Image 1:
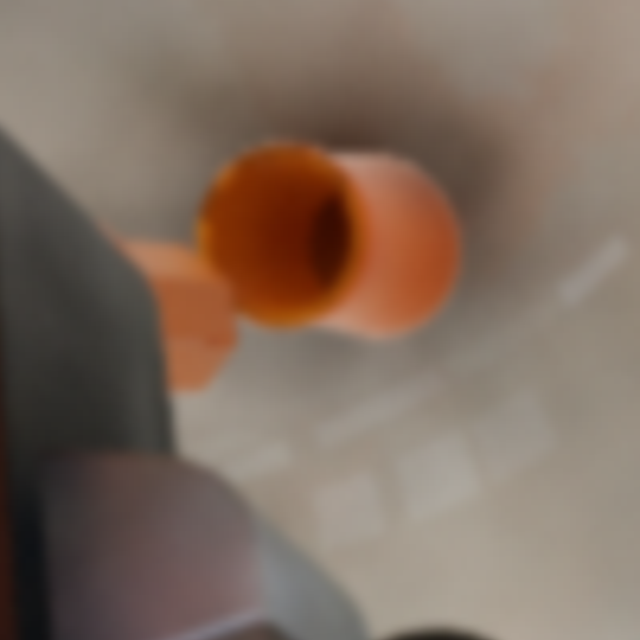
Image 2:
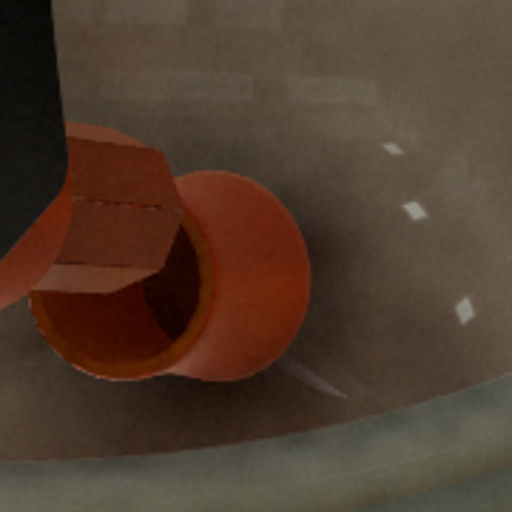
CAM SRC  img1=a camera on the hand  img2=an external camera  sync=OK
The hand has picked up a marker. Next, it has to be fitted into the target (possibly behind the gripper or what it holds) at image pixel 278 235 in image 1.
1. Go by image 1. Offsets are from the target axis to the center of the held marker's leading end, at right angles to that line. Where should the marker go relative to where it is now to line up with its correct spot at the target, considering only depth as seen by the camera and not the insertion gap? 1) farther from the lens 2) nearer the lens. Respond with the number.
2
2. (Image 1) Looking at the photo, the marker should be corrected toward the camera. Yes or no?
Yes
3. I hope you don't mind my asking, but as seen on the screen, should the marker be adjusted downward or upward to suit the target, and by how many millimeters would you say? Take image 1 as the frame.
Upward, 8 mm
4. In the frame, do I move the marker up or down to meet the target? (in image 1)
up
